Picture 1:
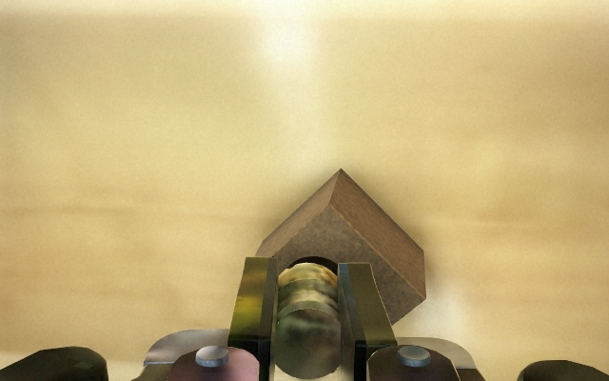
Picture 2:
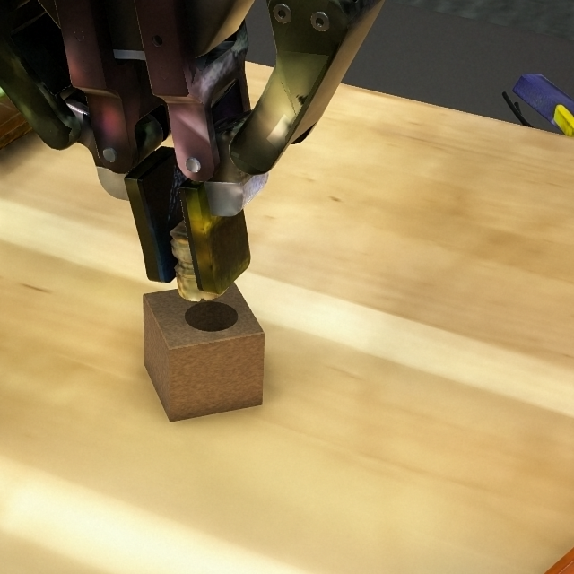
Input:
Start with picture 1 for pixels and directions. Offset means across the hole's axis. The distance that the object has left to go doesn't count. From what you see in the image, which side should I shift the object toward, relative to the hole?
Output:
The right

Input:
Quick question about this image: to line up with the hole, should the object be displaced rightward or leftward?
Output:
It should be displaced rightward.

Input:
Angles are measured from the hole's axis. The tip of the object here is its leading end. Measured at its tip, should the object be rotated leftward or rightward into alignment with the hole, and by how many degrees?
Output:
Rightward, 8°

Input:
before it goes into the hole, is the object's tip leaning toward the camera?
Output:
no

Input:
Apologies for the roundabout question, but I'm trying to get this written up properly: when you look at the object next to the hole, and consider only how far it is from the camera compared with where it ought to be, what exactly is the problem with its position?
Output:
It's too close to the camera

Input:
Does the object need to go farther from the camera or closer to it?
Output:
Farther from the camera, by 4.9 mm.
